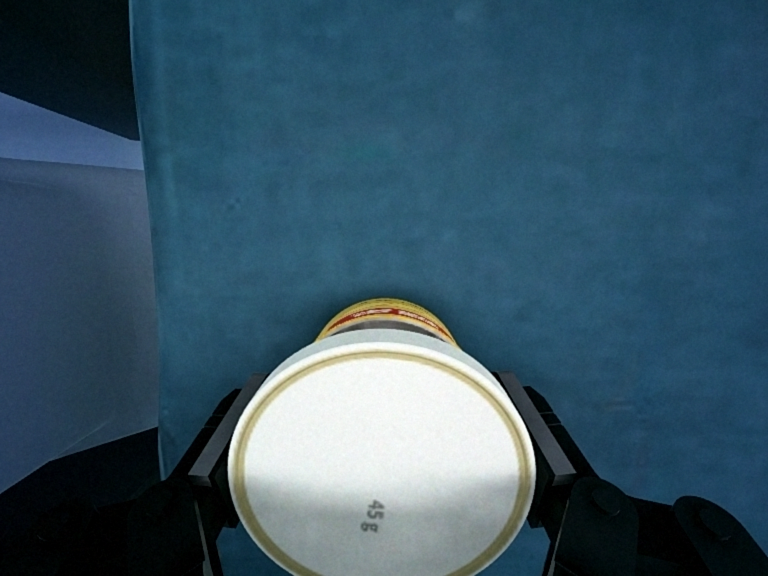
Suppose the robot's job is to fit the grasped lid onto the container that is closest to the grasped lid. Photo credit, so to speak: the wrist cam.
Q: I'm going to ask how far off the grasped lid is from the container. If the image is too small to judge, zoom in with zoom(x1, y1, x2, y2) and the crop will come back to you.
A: zoom(190, 136, 630, 576)
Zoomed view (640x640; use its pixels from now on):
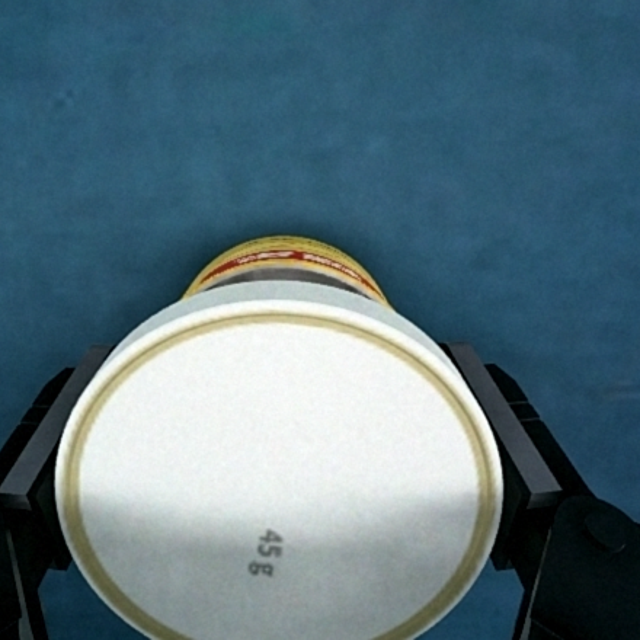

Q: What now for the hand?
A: Tilt the grasped lid's tail end 5.2° towards the camera, pivoting on its leading end. Move the grasped lid 3 mm away from the camera. Then push it straight on.
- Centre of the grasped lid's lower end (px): (278, 470)
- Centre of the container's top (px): (282, 402)
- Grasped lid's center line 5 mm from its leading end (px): (277, 491)
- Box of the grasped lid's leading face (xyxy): [76, 281, 483, 625]
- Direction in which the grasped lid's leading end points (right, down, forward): [0.02, -0.24, 0.97]
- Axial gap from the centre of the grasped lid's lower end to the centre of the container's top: 31 mm
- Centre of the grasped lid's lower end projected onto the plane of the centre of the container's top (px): (281, 389)
